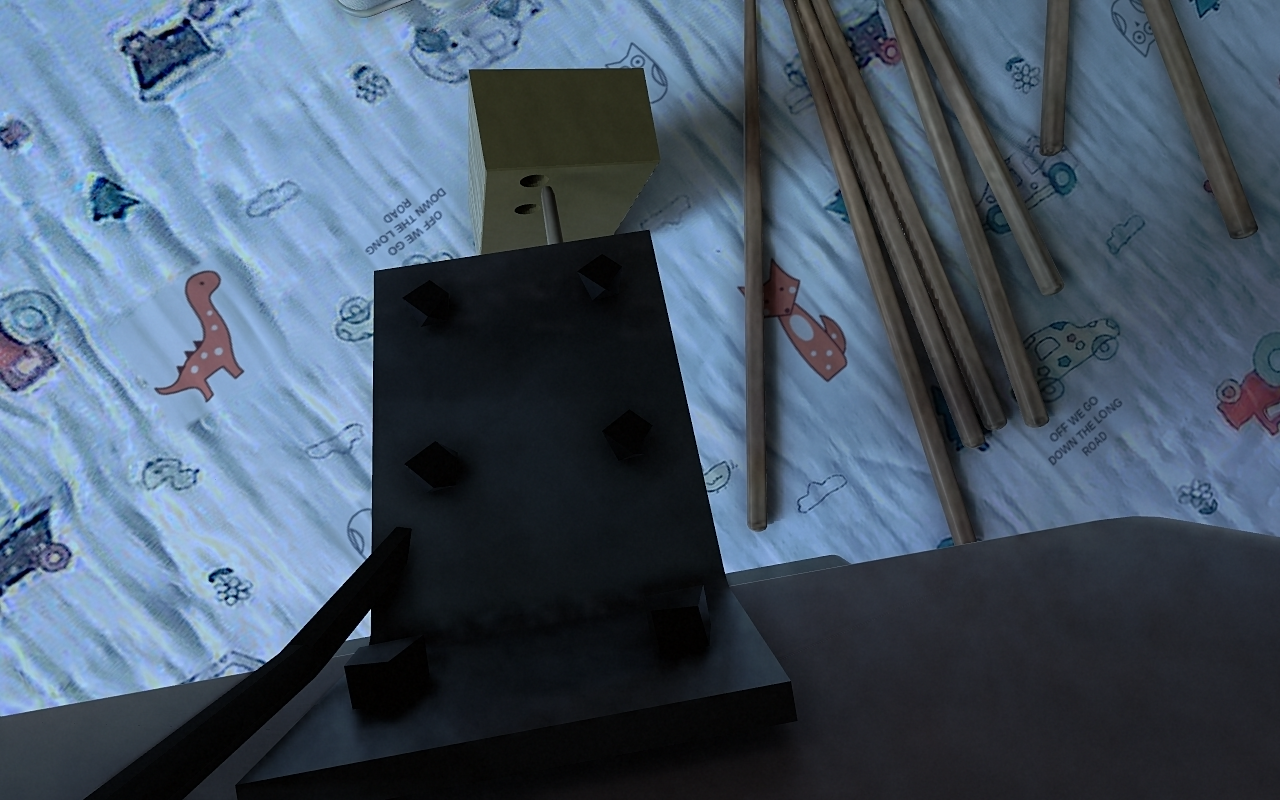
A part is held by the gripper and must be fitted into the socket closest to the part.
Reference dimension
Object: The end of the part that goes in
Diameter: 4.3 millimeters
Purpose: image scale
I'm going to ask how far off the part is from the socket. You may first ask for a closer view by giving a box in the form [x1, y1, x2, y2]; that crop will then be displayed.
[480, 130, 590, 240]
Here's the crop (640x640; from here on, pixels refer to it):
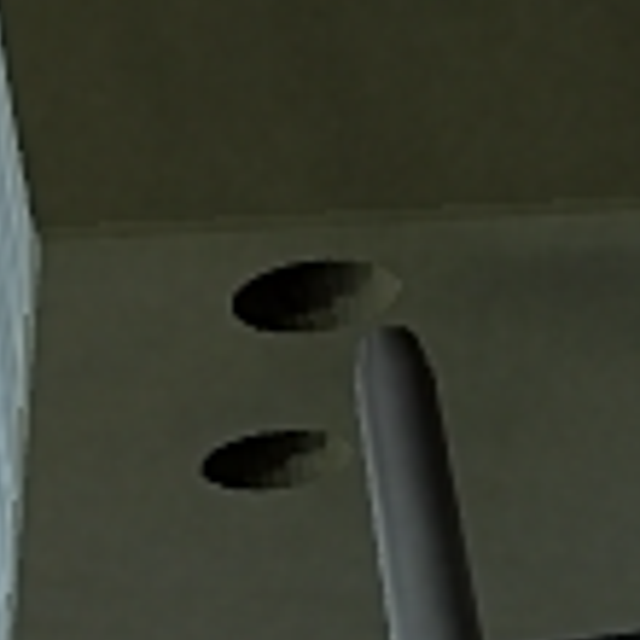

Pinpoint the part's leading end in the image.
(388, 342)

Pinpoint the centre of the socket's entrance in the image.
(315, 297)

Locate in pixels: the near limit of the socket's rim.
(308, 261)

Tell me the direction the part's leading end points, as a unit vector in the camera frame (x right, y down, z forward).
[-0.17, -0.97, 0.18]

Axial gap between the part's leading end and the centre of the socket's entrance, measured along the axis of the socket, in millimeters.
3.3 mm

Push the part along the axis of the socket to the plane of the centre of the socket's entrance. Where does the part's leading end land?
(376, 272)

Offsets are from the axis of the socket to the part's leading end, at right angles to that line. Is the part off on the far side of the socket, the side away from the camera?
No

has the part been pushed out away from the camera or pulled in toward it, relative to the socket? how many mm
pulled in toward the camera, 1.7 mm

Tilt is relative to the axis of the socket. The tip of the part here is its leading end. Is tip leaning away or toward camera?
away

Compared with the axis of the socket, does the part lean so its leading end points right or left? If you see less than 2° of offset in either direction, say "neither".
neither
